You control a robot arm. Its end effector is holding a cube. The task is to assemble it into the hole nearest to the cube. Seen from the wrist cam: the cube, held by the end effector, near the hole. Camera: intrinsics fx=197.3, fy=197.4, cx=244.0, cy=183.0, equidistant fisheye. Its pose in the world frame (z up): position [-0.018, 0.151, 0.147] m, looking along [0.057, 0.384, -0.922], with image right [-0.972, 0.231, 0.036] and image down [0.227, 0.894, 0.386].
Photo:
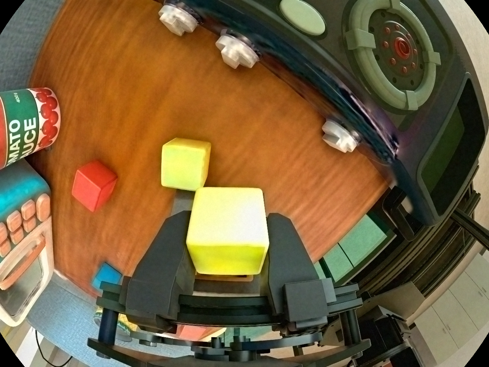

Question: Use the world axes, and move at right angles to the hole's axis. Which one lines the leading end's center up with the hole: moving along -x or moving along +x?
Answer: +x
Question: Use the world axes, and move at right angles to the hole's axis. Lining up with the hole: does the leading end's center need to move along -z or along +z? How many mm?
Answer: -z, 5.2 mm
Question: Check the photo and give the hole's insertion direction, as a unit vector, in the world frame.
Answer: [0.25, 0.86, -0.45]
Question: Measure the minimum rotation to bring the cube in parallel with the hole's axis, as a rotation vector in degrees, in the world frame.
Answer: [-8, 2, -1]
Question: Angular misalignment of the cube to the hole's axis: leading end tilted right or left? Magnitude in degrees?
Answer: 0°
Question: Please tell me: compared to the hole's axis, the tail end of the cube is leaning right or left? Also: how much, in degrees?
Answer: 0°
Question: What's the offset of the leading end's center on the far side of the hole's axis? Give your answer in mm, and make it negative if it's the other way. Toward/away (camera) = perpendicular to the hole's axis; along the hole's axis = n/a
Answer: -6.3
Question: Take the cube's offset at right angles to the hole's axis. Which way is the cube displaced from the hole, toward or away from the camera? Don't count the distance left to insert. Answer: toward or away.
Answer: toward
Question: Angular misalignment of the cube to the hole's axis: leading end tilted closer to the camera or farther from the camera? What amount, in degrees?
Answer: Closer, 8°
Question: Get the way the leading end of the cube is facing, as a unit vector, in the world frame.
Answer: [0.25, 0.91, -0.33]
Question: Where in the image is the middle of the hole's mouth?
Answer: (221, 250)
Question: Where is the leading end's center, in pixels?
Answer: (228, 248)
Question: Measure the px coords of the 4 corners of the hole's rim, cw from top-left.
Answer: (197, 225), (248, 227), (249, 277), (190, 274)
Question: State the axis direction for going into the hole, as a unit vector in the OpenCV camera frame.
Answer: [-0.06, 0.65, 0.76]
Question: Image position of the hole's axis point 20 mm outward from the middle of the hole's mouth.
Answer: (219, 236)
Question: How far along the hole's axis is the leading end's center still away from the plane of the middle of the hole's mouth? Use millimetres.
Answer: 18.1 mm
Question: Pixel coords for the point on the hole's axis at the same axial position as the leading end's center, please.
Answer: (219, 238)
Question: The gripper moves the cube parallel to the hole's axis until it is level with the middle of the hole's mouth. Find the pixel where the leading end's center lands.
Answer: (229, 260)
